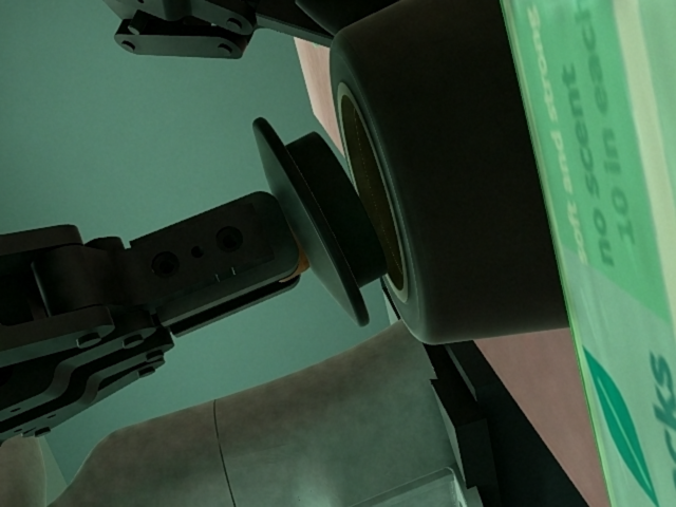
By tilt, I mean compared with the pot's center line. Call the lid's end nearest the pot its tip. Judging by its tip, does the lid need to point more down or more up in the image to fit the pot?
down

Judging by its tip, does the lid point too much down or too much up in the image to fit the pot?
up

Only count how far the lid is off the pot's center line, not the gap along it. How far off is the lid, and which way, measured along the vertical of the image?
0.8 mm toward the bottom

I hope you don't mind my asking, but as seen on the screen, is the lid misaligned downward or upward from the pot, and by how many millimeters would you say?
Downward, 0.8 mm
